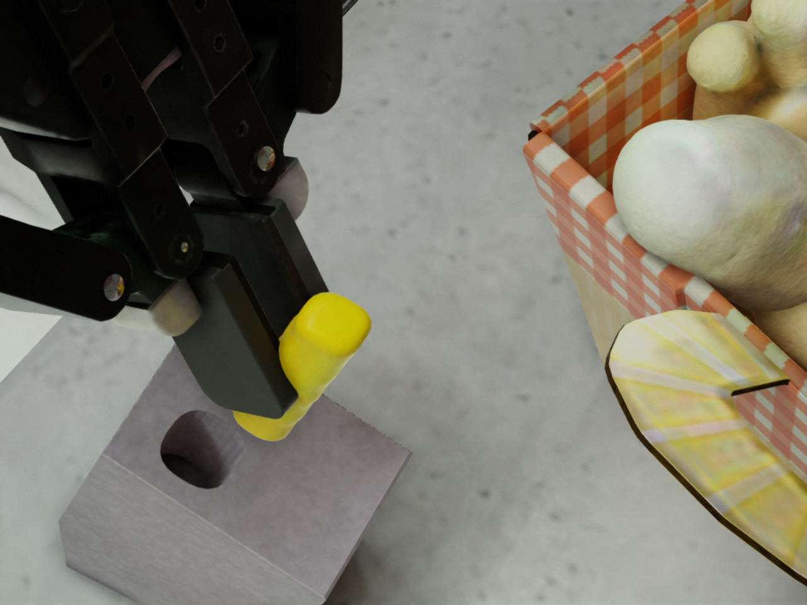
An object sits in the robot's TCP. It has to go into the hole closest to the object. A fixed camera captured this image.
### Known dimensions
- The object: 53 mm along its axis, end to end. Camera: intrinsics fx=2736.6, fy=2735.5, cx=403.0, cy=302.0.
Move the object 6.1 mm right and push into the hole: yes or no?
No. That move goes the wrong way. Shift the object 6.1 mm left. Then guide it straight in.
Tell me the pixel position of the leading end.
x=264, y=413
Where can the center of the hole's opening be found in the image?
x=202, y=449
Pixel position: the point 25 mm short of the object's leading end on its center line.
x=297, y=370
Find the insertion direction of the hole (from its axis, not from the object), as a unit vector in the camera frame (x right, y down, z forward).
[-0.31, 0.38, 0.87]
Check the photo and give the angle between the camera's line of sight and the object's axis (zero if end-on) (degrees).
24.6
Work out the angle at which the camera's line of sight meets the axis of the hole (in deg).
24.4
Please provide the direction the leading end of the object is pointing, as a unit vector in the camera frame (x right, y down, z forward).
[-0.30, 0.37, 0.88]
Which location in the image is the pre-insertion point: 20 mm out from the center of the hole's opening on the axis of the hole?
x=227, y=416
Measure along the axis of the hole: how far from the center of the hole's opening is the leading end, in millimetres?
25.9 mm
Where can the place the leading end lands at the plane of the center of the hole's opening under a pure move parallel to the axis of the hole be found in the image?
x=231, y=456
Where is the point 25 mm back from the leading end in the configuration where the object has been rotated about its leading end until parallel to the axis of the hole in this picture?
x=298, y=368
